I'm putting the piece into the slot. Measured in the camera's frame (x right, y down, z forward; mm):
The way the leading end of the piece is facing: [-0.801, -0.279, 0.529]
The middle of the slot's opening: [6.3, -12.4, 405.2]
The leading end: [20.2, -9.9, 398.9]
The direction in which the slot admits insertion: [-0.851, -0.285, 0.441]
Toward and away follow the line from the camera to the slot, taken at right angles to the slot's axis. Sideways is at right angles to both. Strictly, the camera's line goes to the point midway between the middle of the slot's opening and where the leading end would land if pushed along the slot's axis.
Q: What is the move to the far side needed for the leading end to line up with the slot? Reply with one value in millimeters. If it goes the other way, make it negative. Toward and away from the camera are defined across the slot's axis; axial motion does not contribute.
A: -1
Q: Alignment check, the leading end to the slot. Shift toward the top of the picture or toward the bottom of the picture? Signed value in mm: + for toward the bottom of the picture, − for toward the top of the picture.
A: 2
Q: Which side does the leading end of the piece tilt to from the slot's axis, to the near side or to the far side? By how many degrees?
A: 5.8 degrees to the far side
